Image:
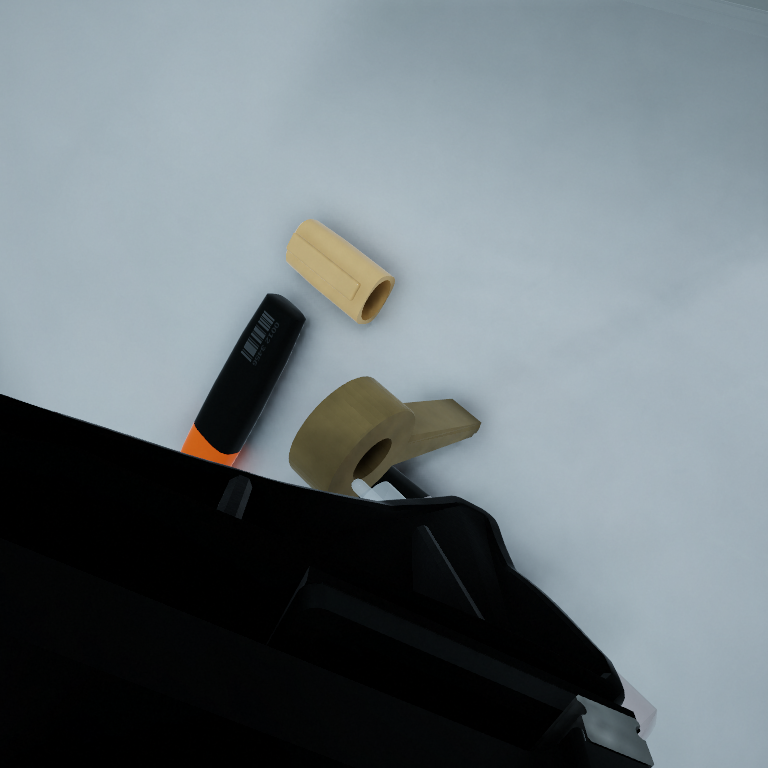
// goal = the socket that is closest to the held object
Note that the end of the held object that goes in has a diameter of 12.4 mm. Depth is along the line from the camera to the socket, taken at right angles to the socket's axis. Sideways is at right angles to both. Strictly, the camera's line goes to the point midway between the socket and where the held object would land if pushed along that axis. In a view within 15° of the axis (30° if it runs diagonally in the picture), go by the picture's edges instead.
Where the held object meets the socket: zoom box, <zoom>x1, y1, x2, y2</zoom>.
<zoom>270, 420, 420, 570</zoom>
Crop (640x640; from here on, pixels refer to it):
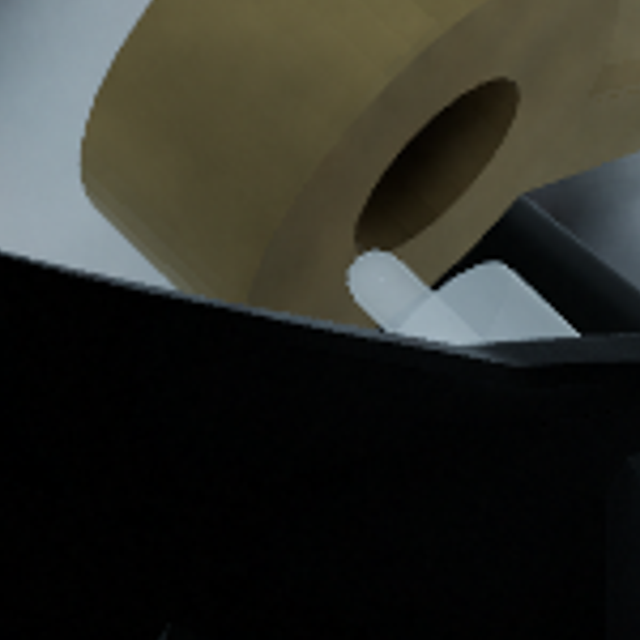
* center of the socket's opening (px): x=438, y=167
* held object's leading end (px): x=357, y=260
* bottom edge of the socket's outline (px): x=358, y=253
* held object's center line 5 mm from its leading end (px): x=409, y=311
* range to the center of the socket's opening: 18.8 cm
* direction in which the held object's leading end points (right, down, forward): [-0.68, -0.58, 0.45]
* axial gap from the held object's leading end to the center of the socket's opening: 0.4 mm
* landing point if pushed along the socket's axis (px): x=353, y=256
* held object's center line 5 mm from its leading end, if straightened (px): x=411, y=312

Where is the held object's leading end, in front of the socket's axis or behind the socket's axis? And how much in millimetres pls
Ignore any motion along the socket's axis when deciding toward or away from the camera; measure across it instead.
in front, 0.3 mm

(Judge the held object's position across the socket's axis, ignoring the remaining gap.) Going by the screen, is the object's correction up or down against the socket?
The correction is up on the screen.

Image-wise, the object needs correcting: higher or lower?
Higher
